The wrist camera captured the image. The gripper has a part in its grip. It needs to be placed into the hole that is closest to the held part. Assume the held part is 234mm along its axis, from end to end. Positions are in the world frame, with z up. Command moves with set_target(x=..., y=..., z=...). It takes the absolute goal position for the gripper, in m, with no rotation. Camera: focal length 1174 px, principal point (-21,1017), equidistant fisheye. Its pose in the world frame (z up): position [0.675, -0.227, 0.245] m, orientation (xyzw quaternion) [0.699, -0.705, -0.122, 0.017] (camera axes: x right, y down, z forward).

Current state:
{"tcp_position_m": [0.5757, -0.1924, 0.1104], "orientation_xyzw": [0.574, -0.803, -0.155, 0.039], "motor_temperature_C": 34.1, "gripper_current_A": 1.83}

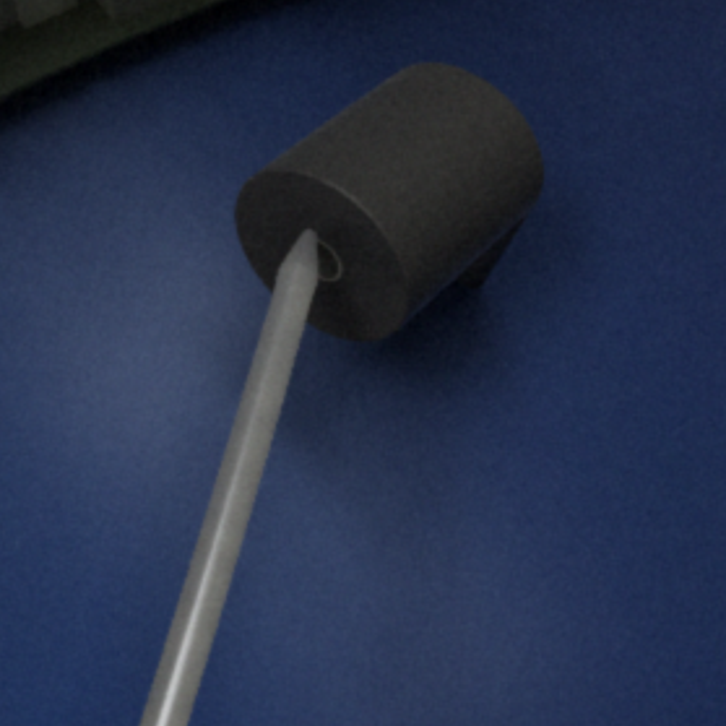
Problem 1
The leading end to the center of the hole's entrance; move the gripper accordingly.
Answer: set_target(x=0.5745, y=-0.1945, z=0.1026)

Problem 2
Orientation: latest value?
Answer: [0.574, -0.803, -0.155, 0.039]
